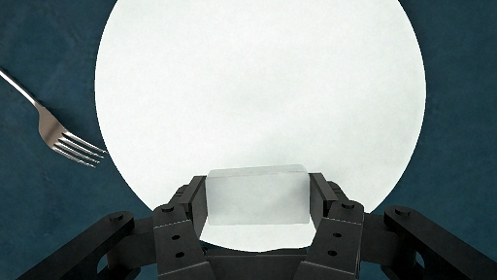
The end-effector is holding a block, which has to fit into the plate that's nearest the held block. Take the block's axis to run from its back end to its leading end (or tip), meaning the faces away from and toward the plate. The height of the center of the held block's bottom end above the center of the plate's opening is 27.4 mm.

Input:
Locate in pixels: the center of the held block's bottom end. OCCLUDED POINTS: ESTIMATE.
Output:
(257, 190)

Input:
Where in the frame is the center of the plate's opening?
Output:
(245, 121)

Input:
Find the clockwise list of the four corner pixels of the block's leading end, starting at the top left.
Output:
(207, 165), (306, 163), (306, 213), (211, 215)

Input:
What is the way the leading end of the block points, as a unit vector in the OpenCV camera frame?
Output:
[0.03, -0.25, 0.97]

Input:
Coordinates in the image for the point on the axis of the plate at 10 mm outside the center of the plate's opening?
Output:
(243, 126)

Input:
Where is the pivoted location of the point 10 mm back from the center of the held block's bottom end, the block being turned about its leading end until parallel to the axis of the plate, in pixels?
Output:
(255, 199)

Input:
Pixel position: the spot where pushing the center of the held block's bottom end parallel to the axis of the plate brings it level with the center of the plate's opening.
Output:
(262, 169)

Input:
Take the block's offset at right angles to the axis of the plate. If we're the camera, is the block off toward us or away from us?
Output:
away from us

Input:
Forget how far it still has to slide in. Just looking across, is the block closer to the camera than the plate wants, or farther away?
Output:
farther away

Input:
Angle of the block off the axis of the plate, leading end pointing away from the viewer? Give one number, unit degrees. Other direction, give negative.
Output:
7.3

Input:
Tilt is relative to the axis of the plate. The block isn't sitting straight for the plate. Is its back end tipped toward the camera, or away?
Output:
Toward
